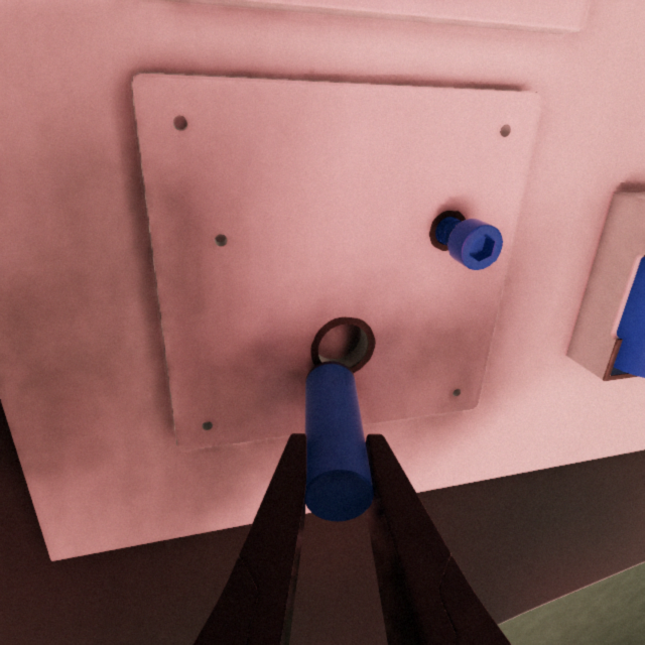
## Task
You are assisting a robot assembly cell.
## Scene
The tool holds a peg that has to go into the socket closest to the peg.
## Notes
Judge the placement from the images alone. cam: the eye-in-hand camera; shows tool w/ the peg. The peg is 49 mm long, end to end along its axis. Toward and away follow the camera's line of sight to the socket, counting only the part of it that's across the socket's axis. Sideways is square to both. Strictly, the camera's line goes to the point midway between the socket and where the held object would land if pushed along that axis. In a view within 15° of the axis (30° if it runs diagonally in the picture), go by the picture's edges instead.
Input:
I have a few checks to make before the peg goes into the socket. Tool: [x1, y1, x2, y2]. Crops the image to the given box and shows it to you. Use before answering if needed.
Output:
[210, 300, 450, 540]
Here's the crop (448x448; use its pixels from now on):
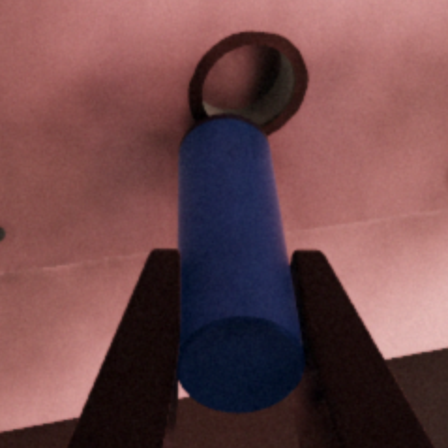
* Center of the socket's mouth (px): (249, 89)
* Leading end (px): (224, 151)
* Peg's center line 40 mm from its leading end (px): (235, 314)
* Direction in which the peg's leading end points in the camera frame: [-0.02, -0.42, 0.91]
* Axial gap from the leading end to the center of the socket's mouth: 3.6 mm
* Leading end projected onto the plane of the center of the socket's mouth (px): (218, 140)
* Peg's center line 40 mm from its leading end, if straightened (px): (305, 309)
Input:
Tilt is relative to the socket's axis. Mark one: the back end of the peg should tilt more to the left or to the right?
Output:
right
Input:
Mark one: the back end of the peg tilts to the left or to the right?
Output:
left
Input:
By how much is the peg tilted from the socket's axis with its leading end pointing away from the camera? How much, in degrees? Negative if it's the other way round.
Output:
7
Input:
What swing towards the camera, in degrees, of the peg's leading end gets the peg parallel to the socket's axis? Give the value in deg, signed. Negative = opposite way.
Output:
7
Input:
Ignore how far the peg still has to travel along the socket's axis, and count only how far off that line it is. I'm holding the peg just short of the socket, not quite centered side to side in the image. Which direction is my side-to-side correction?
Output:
Rightward.
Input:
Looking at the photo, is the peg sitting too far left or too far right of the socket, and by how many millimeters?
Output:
Too far left, 9.2 mm
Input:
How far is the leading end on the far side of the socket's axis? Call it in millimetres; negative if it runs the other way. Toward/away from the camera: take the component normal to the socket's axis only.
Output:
6.3
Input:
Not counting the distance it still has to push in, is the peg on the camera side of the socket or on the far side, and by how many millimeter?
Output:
On the far side, 6.3 mm.
